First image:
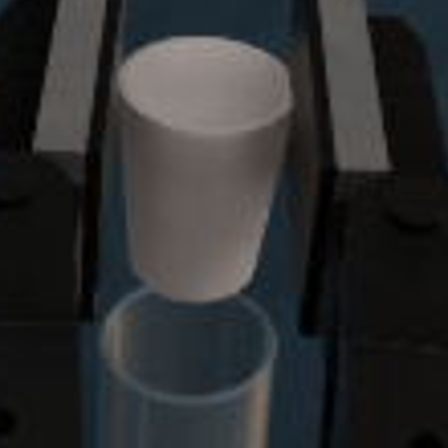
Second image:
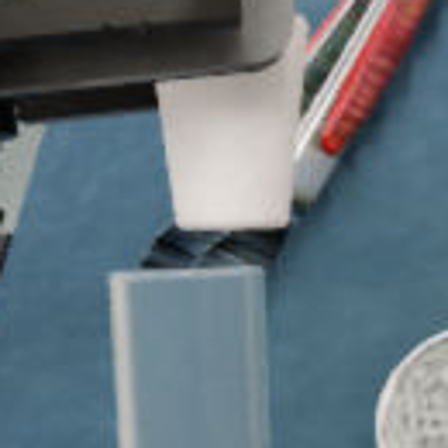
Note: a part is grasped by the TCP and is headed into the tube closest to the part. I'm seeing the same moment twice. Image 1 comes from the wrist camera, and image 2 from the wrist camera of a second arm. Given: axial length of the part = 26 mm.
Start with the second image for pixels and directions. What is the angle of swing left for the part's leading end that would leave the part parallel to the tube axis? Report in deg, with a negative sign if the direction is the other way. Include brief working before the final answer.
Leading end at (233, 228)
10 mm back along its center line: (231, 151)
If it were straight, that would be at (229, 151)
The difference has a component of 1.4 px right
At about 7.5 px/mm, that's 1.4 / 7.5 = 0.2 mm
Its rear end leans asin(0.2 / 10) = 1° that way, so its leading end points left
Answer: -1
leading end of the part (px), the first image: (191, 264)
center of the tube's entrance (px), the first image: (188, 335)
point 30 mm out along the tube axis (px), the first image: (200, 125)
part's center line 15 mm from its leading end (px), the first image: (200, 161)
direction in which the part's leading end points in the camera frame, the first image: [-0.07, 0.91, 0.41]
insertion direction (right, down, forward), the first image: [-0.05, 0.90, 0.42]
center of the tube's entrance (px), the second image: (186, 269)
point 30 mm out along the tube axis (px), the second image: (174, 36)
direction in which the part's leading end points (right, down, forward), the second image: [0.02, 0.98, 0.20]
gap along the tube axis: 5.2 mm
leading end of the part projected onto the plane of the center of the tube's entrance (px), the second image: (234, 267)
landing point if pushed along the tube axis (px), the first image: (189, 298)
